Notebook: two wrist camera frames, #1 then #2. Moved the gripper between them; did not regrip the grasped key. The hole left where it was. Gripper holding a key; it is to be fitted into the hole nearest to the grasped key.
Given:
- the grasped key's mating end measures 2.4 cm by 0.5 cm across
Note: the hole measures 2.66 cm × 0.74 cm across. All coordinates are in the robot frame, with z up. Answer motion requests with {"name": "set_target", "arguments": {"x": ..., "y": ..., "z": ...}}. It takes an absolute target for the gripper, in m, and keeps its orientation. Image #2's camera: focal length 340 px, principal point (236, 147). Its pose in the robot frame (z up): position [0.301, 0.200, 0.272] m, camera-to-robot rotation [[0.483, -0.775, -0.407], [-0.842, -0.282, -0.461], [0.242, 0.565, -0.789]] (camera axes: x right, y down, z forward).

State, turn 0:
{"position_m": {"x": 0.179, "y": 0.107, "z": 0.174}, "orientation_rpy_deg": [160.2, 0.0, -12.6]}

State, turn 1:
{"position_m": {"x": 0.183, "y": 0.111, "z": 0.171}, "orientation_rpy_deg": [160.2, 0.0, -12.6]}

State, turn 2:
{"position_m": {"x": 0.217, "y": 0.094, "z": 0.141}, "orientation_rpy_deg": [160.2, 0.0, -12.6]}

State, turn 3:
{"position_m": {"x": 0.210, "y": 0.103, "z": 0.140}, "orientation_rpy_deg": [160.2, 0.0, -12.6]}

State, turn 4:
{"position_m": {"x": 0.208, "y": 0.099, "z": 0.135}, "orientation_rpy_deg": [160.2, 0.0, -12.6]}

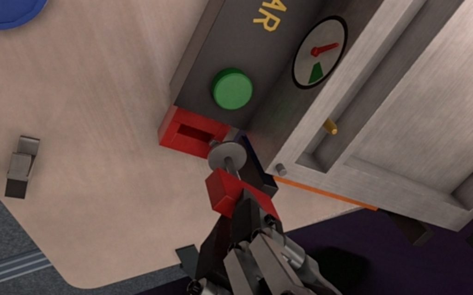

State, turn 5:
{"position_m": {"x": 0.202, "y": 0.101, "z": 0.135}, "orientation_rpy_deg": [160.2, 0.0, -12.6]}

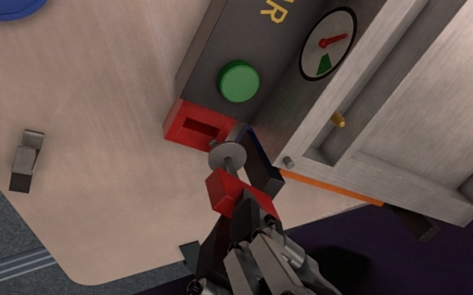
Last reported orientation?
[160.2, 0.0, -12.6]
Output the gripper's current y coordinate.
0.101
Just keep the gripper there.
{"name": "set_target", "arguments": {"x": 0.202, "y": 0.101, "z": 0.135}}
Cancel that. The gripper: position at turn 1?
{"x": 0.183, "y": 0.111, "z": 0.171}
